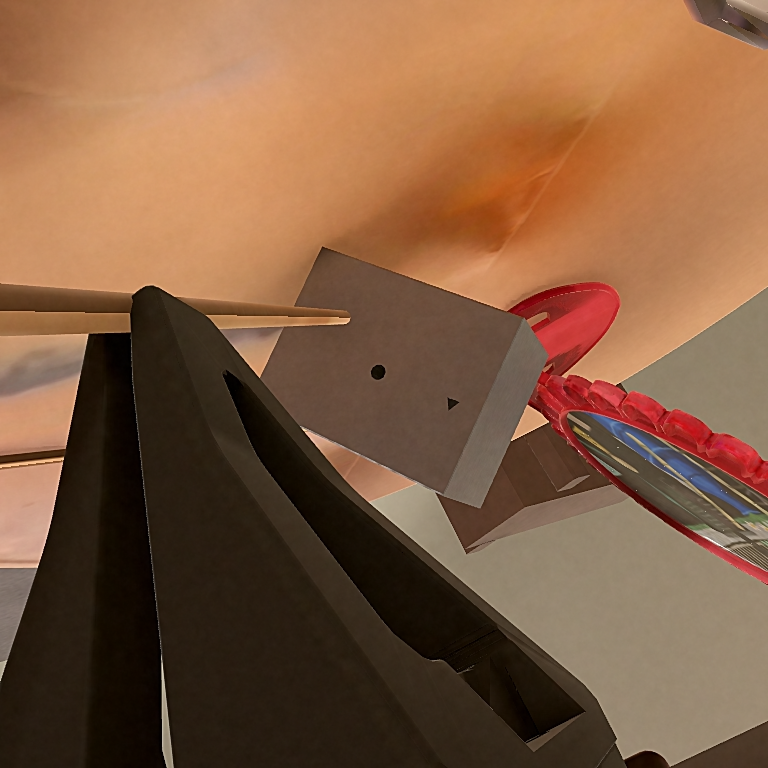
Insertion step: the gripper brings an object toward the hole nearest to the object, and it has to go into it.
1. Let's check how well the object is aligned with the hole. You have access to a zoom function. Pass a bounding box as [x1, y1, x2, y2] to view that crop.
[260, 230, 450, 420]
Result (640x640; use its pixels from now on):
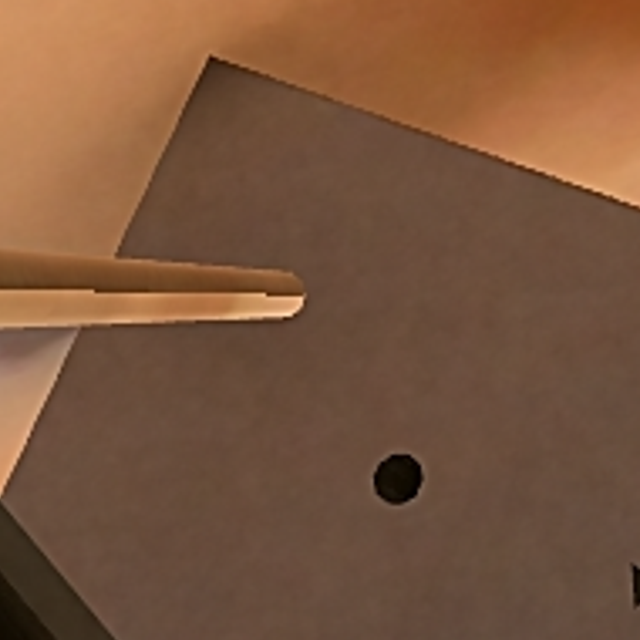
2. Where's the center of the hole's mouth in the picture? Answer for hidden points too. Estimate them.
(398, 479)
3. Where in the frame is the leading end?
(282, 294)
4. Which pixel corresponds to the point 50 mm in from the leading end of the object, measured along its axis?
(110, 290)
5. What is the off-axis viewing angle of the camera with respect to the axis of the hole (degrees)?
26 degrees
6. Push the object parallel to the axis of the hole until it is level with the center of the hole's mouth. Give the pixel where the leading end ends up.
(419, 396)
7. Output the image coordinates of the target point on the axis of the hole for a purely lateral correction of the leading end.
(258, 386)
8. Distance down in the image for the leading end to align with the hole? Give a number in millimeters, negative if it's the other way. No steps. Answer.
+8.1
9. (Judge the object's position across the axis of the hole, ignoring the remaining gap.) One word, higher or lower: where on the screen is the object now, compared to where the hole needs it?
higher
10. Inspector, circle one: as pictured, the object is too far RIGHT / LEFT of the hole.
Right
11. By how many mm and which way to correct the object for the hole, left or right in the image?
2.2 mm left
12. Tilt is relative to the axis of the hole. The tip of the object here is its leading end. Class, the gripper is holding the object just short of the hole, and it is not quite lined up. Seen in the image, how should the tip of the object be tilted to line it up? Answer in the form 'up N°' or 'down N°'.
down 18°
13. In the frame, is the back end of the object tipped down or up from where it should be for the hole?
down
